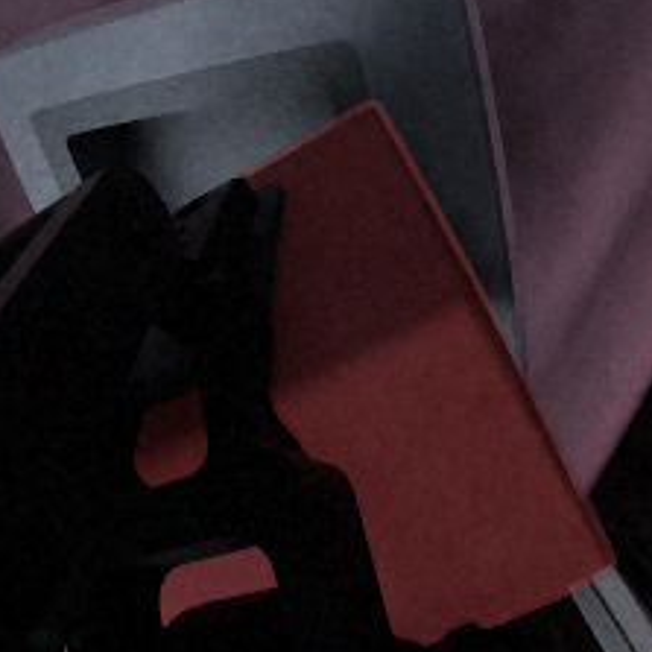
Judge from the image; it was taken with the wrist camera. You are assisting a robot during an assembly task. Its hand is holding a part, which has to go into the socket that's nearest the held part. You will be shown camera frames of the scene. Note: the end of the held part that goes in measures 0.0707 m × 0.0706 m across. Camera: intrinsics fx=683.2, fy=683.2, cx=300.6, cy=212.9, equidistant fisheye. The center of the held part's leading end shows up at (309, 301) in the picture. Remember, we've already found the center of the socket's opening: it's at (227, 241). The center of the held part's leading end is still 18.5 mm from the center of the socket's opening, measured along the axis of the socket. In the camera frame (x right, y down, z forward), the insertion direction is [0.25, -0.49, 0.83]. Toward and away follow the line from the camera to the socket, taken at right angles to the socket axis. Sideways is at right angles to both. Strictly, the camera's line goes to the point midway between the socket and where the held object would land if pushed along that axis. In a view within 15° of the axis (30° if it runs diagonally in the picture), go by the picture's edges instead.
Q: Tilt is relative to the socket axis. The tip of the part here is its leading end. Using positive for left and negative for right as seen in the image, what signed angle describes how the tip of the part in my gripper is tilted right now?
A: 15.1°
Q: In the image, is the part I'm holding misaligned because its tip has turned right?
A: No
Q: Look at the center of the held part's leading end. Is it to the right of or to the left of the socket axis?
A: right
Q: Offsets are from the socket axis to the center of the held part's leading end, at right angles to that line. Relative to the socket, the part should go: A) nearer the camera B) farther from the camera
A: B
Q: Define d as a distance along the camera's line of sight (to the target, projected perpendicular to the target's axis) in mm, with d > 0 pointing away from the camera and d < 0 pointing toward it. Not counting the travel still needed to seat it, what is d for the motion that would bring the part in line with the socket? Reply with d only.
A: 10.8
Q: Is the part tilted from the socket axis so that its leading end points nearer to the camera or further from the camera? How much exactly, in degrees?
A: 11.1° further
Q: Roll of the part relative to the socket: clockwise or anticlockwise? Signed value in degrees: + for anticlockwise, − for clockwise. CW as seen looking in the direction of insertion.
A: 15.3
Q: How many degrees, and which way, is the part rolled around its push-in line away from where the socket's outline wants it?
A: 15.3° counterclockwise.
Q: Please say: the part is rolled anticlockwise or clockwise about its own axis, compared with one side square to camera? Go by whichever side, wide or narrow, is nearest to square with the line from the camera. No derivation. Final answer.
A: anticlockwise
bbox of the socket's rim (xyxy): [62, 82, 394, 353]
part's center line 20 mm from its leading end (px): (317, 356)
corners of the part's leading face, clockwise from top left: (89, 260), (374, 91), (505, 332), (262, 451)
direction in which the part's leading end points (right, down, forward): [-0.06, -0.45, 0.89]
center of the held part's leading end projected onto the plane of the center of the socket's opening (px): (328, 256)
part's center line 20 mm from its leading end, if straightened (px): (285, 359)
